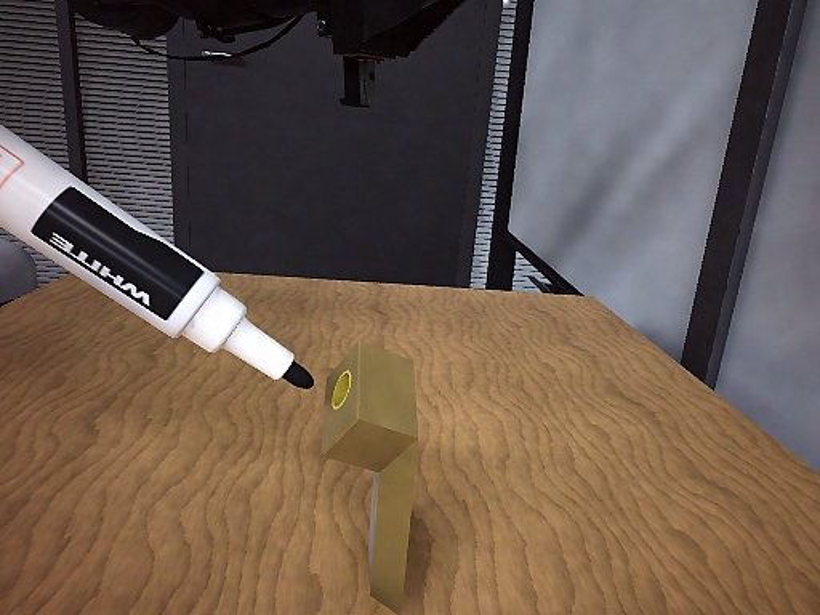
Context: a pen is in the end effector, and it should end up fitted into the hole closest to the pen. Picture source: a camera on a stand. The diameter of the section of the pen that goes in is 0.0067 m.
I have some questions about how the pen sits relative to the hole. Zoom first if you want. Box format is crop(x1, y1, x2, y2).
crop(160, 250, 380, 470)
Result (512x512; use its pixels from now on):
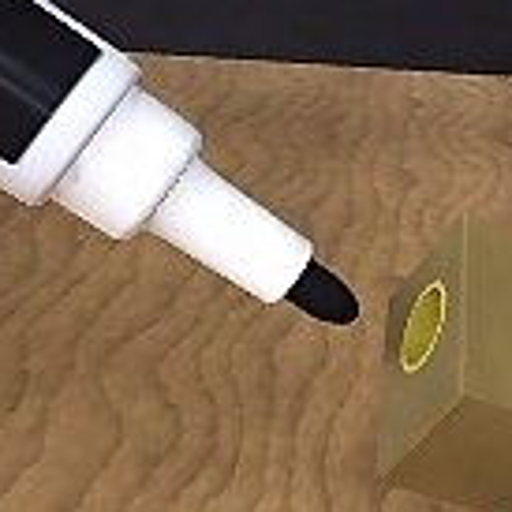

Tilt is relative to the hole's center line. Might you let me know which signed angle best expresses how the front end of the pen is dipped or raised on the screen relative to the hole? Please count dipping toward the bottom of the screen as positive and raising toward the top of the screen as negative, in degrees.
+15°

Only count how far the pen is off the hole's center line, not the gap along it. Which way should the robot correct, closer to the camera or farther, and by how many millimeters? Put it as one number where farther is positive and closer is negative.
+2.5 mm

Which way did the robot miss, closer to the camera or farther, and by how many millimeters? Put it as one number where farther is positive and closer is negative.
-2.5 mm

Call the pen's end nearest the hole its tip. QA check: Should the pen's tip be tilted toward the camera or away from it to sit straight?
The tip should be tilted 5° away from the camera.

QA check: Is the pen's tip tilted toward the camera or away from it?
The tip is tilted 5° toward the camera.

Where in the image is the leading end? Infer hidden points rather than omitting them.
(356, 317)

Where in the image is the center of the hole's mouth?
(423, 326)

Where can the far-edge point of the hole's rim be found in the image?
(410, 322)

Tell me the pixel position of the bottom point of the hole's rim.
(409, 364)

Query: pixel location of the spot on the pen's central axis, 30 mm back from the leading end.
(65, 122)

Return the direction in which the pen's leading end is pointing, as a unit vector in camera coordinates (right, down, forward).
[0.77, 0.58, 0.27]

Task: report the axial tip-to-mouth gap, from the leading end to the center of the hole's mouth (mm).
7.2 mm
